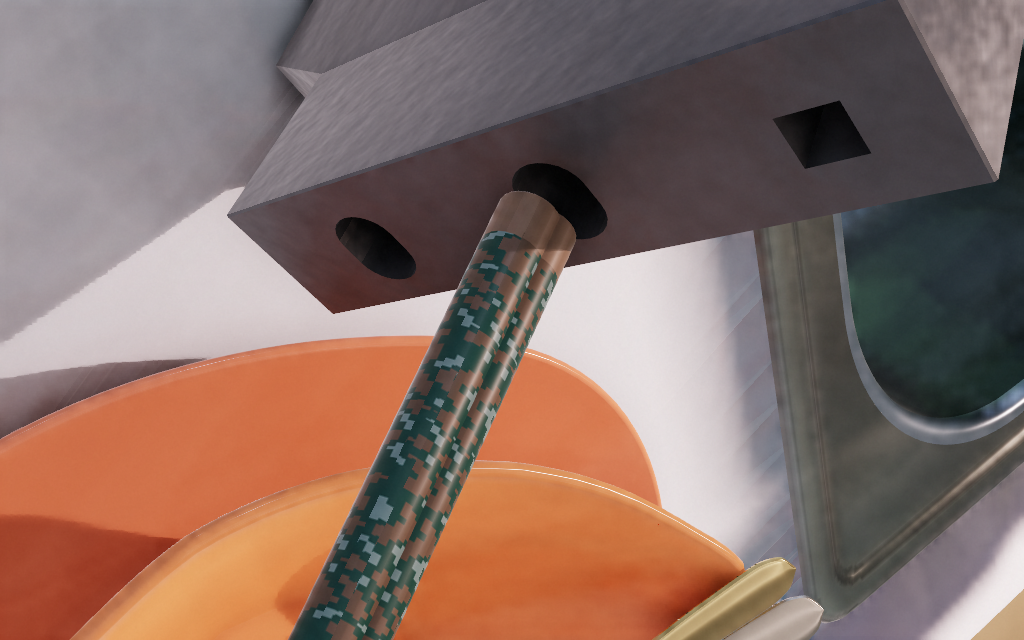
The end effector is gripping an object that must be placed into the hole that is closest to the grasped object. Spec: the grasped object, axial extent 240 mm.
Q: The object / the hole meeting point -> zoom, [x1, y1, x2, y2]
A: [290, 100, 770, 580]
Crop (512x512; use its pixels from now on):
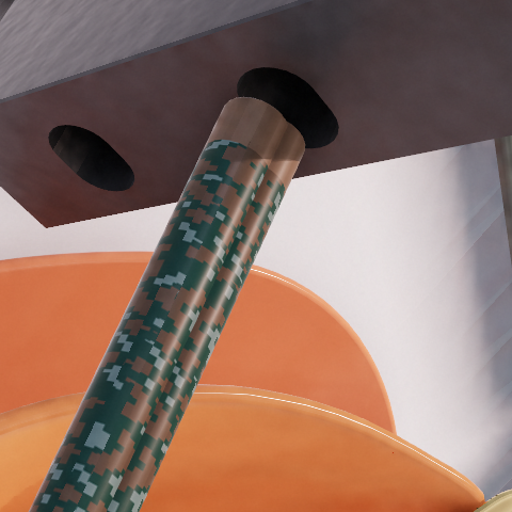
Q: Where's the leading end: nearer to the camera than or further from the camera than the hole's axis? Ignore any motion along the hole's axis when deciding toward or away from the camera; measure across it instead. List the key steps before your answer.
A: Leading end at (265, 126), hole at (287, 109)
Gap along the axis ≈ 7.1 mm
Pushed straight in, it lands at (283, 90)
Its miss has a component of 15.5 px nearer to the camera
Scale that way ≈ 4.33 px/mm
Offset = 15.5 / 4.33 = 3.6 mm
Final answer: nearer
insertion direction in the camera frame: [0.36, -0.78, 0.52]
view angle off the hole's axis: 52°
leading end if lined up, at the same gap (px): (271, 145)
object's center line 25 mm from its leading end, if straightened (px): (199, 268)
